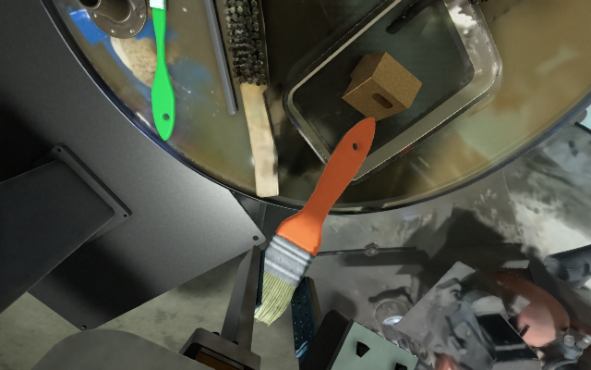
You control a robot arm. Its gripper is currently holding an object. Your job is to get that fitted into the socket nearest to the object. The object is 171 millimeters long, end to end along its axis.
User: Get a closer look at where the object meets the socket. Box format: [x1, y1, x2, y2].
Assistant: [320, 60, 440, 180]
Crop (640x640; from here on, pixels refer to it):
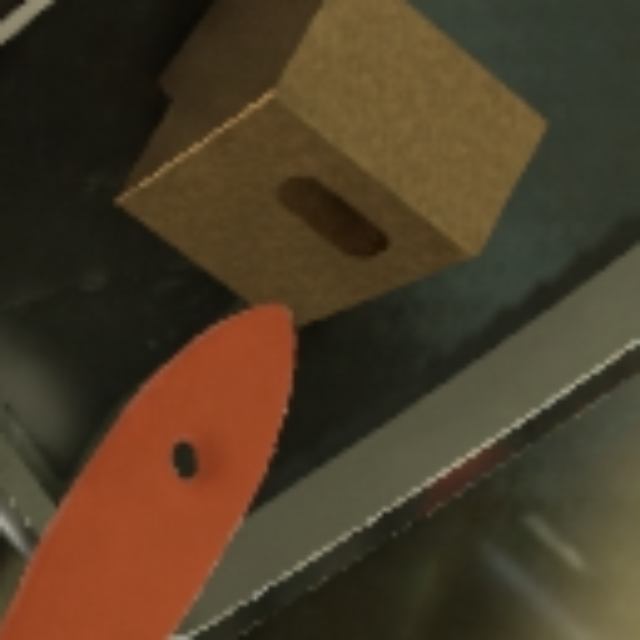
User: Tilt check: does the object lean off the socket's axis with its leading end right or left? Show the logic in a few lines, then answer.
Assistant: Leading end at (276, 310)
30 mm back along its center line: (170, 483)
If it were straight, that would be at (179, 485)
The difference has a component of 9.2 px left
At about 7.17 px/mm, that's 9.2 / 7.17 = 1.3 mm
Its back end leans asin(1.3 / 30) = 2° that way, so its leading end points right
So: right
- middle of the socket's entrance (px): (331, 217)
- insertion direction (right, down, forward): [0.49, -0.86, 0.14]
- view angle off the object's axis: 64°
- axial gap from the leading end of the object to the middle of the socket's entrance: 15.4 mm
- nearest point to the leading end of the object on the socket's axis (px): (282, 305)
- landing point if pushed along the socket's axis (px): (324, 223)
